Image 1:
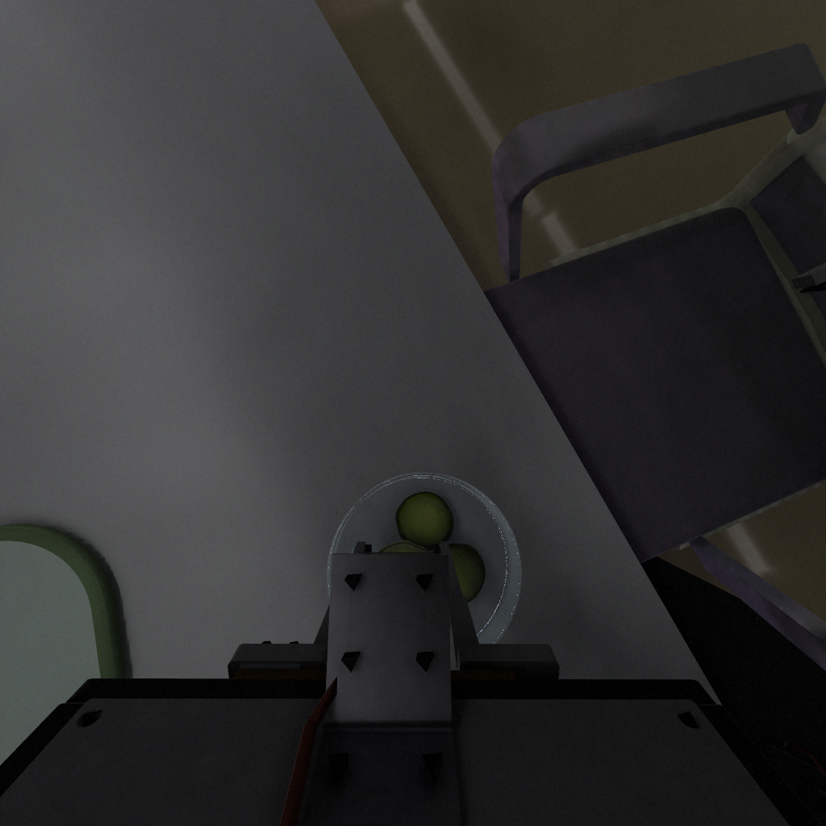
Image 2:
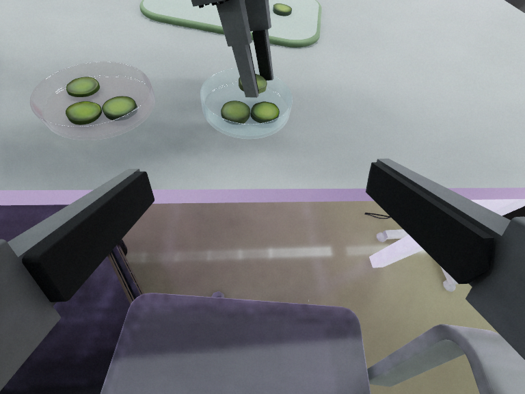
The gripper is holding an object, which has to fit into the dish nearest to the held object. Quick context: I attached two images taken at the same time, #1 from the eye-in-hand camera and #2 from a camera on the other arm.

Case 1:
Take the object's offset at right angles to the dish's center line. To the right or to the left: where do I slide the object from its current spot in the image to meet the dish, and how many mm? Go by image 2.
To the left, 5.8 mm
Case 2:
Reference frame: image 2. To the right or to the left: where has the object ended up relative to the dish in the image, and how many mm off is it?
To the right, 5.8 mm
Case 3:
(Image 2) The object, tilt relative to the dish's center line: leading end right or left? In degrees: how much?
left, 2.5 degrees
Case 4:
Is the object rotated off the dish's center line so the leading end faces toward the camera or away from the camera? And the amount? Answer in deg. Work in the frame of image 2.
toward, 2.8 degrees
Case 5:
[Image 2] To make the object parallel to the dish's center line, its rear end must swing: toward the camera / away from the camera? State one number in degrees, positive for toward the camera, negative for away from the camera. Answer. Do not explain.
2.8
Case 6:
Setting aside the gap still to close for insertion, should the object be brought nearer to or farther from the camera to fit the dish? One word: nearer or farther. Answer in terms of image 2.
nearer
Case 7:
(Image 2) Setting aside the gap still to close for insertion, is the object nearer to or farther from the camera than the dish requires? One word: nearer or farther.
farther
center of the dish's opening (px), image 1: (425, 572)
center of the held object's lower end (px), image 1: (402, 571)
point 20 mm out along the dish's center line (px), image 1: (430, 584)
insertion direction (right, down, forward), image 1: [-0.06, 0.14, 0.99]
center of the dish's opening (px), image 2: (247, 93)
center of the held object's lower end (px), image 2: (253, 85)
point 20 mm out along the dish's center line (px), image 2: (247, 74)
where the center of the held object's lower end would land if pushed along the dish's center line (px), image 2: (252, 87)
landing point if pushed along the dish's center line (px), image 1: (402, 570)
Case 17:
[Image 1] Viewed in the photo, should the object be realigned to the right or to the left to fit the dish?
Right
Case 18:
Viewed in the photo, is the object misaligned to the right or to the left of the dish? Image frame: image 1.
Left
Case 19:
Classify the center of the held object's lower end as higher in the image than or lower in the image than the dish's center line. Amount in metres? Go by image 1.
higher, 0.0011 m
